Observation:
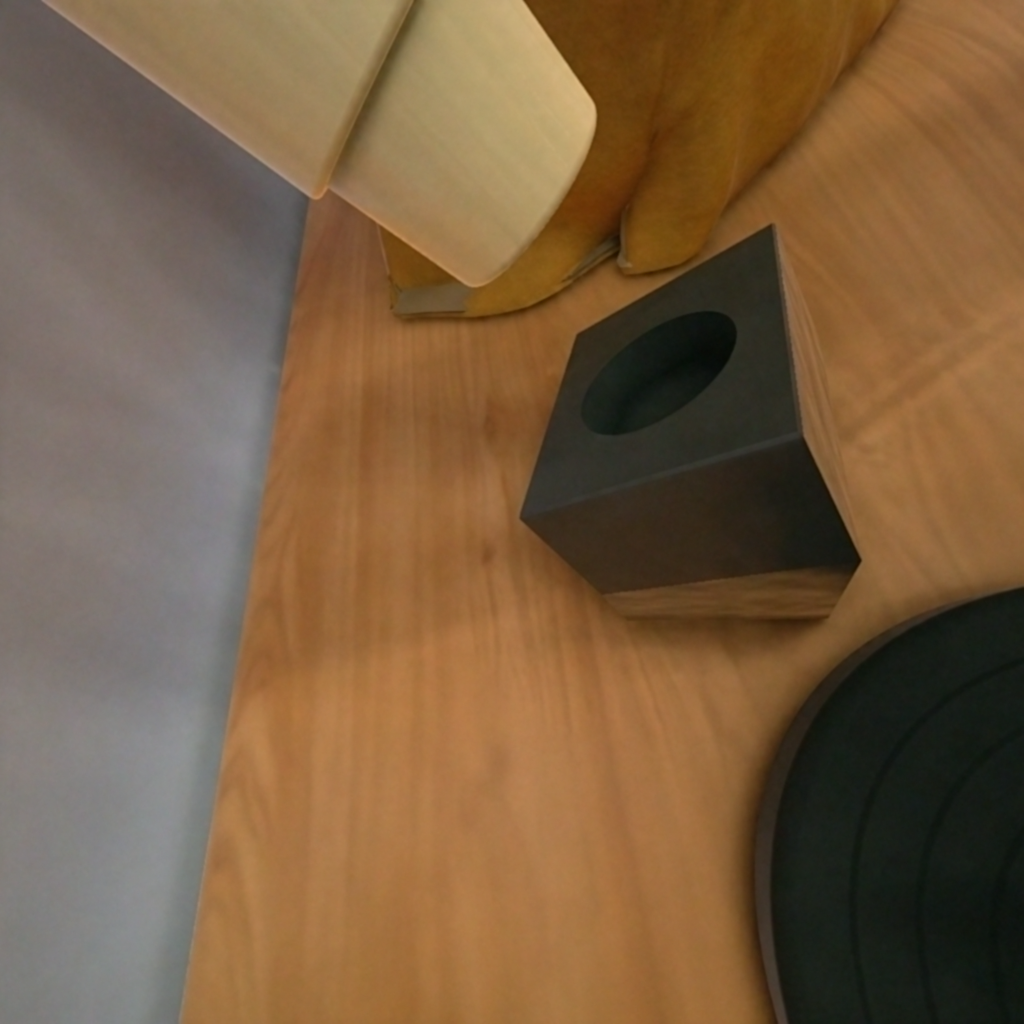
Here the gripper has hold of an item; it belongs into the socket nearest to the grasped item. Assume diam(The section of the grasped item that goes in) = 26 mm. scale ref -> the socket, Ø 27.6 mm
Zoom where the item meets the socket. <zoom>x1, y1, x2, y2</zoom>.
<zoom>240, 0, 870, 630</zoom>
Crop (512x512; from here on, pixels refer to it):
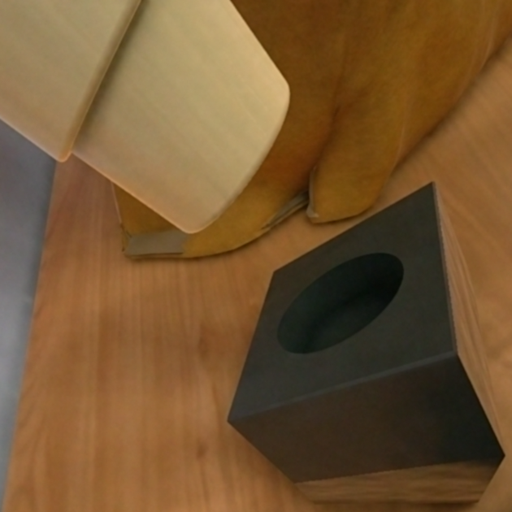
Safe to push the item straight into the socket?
No. Swing the item's tail end 11 degrees to the right and 7 degrees further from the camera, pivoting on its leading end. Shift the item 1.5 mm to the right and 1.5 mm further from the camera. Then guide it straight in.
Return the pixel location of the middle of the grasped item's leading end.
(233, 166)
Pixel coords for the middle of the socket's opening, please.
(333, 302)
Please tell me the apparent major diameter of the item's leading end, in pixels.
179
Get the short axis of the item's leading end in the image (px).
42
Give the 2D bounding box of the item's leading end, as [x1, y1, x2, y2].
[186, 87, 293, 236]
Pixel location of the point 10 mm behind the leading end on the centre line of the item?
(183, 116)
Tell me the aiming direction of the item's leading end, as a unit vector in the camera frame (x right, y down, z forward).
[0.76, 0.39, 0.53]
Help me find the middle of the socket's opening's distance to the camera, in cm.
8.5 cm
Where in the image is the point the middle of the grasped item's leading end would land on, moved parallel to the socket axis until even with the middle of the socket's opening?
(329, 309)
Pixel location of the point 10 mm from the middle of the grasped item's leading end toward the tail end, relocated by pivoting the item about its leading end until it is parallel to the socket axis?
(191, 104)
